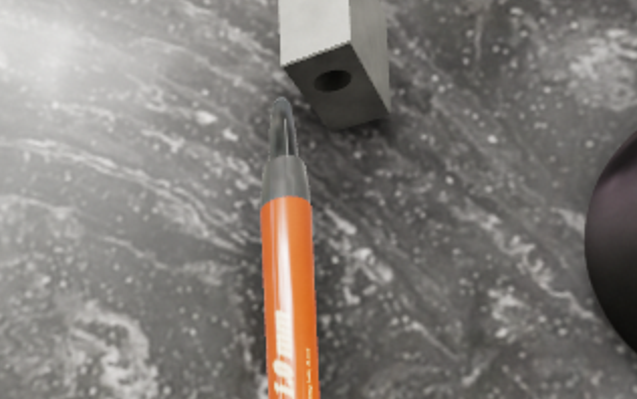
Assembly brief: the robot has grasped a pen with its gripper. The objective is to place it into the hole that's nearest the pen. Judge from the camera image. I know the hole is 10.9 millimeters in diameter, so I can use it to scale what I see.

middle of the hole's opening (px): [332, 81]
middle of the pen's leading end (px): [280, 99]
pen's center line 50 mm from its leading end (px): [287, 255]
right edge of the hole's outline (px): [351, 78]
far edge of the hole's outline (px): [332, 91]
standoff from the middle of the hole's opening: 7 mm
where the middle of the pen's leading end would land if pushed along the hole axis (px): [280, 77]
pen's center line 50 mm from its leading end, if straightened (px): [286, 269]

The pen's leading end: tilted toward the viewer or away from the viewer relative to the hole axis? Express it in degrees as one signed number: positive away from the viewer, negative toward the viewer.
11

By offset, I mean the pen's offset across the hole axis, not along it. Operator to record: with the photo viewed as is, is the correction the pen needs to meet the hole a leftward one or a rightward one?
Rightward

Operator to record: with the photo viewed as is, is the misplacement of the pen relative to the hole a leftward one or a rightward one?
Leftward

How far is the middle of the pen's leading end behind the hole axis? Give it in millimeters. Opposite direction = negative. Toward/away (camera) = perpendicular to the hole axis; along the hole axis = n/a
-6

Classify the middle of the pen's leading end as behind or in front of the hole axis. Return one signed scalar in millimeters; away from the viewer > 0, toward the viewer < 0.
-6
